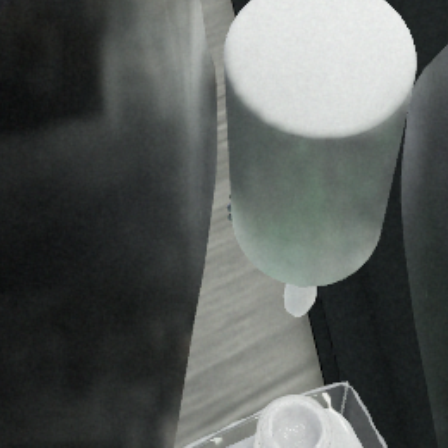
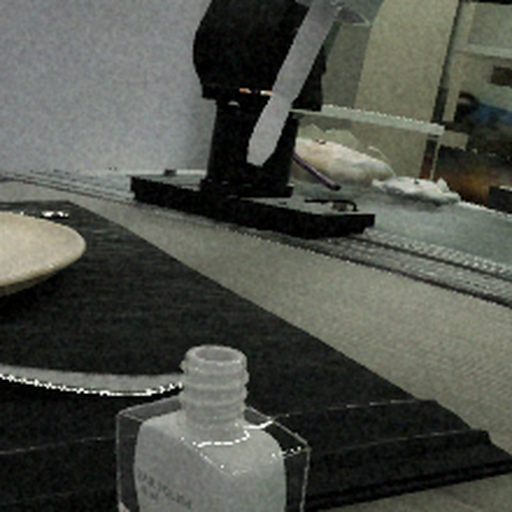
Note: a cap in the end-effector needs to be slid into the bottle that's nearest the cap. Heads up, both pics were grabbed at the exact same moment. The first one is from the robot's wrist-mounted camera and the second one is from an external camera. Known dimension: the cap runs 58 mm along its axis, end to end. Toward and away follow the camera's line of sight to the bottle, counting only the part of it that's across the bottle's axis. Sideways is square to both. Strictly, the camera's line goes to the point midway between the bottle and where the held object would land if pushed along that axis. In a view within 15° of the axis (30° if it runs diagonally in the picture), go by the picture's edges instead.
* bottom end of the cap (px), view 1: [299, 308]
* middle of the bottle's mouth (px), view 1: [296, 426]
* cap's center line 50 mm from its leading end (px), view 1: [316, 98]
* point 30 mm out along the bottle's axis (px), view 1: [313, 306]
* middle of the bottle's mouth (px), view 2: [216, 354]
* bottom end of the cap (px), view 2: [253, 163]
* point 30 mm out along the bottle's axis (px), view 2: [238, 174]
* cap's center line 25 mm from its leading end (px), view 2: [319, 18]
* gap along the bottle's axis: 32.1 mm
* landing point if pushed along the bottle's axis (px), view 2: [228, 357]
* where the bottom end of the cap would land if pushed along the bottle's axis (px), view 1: [283, 437]
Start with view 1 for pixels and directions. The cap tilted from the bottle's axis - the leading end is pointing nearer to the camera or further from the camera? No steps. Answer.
further
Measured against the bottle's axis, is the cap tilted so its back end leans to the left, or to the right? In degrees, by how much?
left, 1°
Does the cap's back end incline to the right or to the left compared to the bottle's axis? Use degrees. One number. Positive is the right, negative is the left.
-1
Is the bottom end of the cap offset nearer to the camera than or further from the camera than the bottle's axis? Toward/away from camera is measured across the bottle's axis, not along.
nearer
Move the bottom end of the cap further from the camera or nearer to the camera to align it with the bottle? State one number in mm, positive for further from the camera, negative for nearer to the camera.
1.9
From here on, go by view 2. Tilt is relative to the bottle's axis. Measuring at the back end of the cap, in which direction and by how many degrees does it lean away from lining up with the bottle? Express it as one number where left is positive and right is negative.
-14°
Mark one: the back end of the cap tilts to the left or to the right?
right
